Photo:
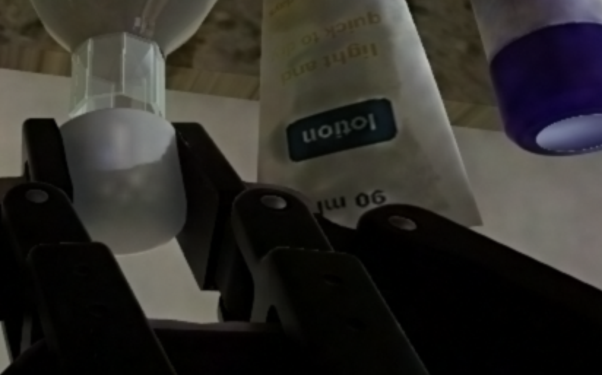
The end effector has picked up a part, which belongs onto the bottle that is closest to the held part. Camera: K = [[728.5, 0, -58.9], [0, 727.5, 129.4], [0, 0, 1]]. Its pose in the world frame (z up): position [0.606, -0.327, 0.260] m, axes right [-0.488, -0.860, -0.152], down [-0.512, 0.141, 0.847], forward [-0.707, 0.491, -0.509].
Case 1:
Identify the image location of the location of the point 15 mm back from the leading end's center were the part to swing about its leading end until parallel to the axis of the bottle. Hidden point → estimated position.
[109, 203]

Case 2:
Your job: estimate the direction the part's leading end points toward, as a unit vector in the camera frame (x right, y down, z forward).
[0.04, -0.82, 0.58]

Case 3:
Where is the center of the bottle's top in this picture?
[116, 118]

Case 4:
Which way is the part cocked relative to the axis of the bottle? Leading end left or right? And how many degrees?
7° left

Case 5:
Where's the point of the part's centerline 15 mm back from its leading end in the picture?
[118, 201]

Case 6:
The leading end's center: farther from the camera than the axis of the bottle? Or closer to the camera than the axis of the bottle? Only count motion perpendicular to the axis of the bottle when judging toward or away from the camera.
closer

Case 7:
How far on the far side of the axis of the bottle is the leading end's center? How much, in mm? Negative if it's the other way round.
-10

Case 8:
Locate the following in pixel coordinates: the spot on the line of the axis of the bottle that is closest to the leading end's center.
[114, 166]

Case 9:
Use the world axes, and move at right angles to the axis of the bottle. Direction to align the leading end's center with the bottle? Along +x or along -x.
-x

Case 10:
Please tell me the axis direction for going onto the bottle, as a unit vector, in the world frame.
[0.00, 0.00, -1.00]

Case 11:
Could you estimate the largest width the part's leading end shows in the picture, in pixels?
129

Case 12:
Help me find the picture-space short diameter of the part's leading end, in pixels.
70

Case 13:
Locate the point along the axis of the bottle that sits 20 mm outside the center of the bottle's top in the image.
[113, 189]

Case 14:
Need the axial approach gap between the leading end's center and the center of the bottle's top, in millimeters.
14

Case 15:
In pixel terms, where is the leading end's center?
[111, 144]

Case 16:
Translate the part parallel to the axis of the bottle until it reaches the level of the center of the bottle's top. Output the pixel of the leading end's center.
[113, 94]

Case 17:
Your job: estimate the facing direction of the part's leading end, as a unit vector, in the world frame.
[-0.01, 0.13, -0.99]

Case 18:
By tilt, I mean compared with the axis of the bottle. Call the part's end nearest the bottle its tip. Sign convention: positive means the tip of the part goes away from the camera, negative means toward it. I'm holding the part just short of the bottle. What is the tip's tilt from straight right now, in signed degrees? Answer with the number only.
3

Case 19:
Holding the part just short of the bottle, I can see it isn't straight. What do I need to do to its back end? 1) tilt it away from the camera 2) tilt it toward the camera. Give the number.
1
